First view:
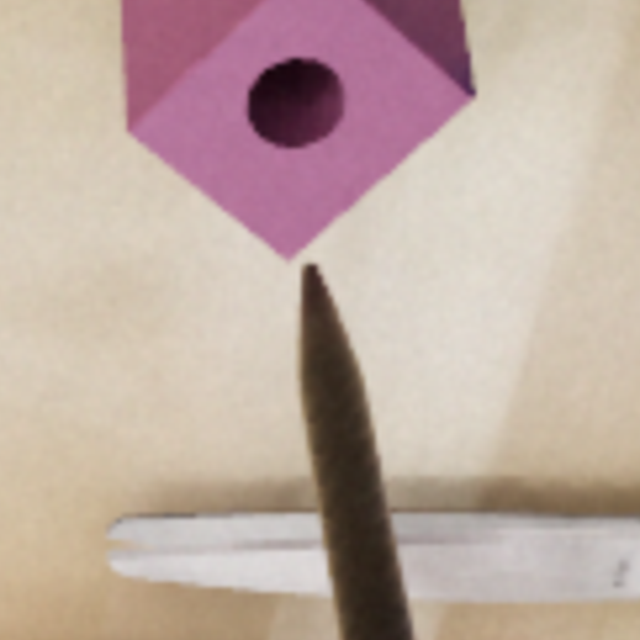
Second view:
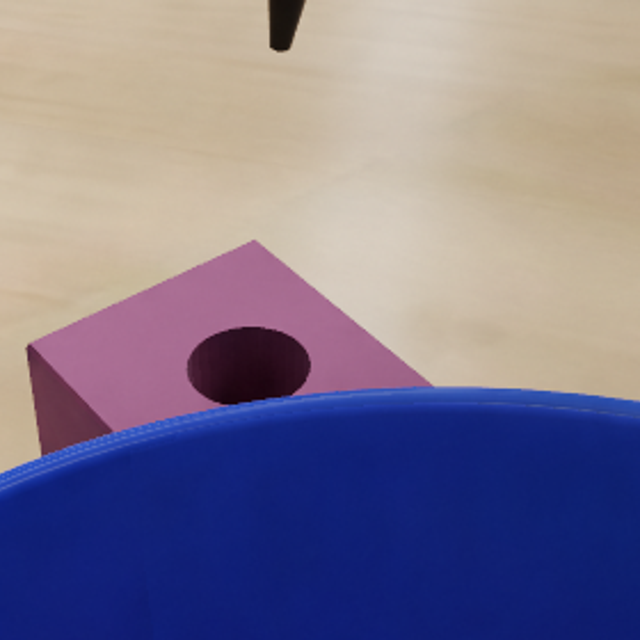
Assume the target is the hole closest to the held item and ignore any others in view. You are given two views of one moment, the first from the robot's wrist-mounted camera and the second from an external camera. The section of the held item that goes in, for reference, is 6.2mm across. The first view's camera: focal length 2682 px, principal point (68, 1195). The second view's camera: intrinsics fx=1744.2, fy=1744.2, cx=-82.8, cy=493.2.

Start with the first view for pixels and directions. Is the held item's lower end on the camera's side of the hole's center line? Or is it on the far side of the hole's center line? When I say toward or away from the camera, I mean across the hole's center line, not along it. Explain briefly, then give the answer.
The first view: leading end at (310, 269), hole at (296, 103)
The second view: leading end at (280, 45), hole at (248, 366)
Let g be the gap along the axis, d the offset away from the first view's camera, and s the offset to the right in the first view
s ≈ -0.1 mm
In the first view it looks 15.0 mm out along the axis: 0.56 g + 0.83 d = 15.0
In the second view it looks 23.2 mm out along the axis: 0.75 g + 0.06 d - 0.66 s = 23.2
Solving: g = 31.1 mm, d = -2.9 mm
Final answer: camera's side
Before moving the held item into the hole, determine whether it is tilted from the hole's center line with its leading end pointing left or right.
left
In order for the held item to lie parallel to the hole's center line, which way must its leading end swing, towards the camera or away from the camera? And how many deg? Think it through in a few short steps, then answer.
Leading end at (310, 269)
50 mm back along its center line: (365, 575)
If it were straight, that would be at (345, 636)
The difference has a component of 53.7 px towards the camera
At about 8.54 px/mm, that's 53.7 / 8.54 = 6.3 mm
Its back end leans asin(6.3 / 50) = 7° that way, so its leading end points away from the camera
Final answer: 7 degrees towards
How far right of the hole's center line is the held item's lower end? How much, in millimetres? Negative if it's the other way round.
-0.1
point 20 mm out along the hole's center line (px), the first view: (307, 224)
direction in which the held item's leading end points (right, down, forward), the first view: [-0.03, -0.75, 0.66]
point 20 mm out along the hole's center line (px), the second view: (242, 171)
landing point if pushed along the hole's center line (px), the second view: (283, 365)
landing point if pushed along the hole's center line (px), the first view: (292, 78)
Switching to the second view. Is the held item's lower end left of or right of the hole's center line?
right
